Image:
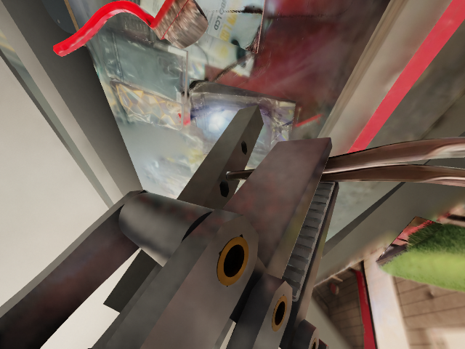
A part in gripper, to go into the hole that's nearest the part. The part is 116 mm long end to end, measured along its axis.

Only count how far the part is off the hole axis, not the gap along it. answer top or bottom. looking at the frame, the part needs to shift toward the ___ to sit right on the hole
bottom
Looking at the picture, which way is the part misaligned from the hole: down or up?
Up
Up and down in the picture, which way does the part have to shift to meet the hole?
Down
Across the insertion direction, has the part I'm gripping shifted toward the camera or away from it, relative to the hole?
It has shifted away from the camera.
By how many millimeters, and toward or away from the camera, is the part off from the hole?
2.0 mm away from the camera.
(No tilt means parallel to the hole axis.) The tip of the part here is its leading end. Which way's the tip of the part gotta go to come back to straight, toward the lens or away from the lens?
Toward
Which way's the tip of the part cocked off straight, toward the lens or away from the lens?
Away
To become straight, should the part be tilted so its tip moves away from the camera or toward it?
It should be tilted so its tip moves toward the camera.
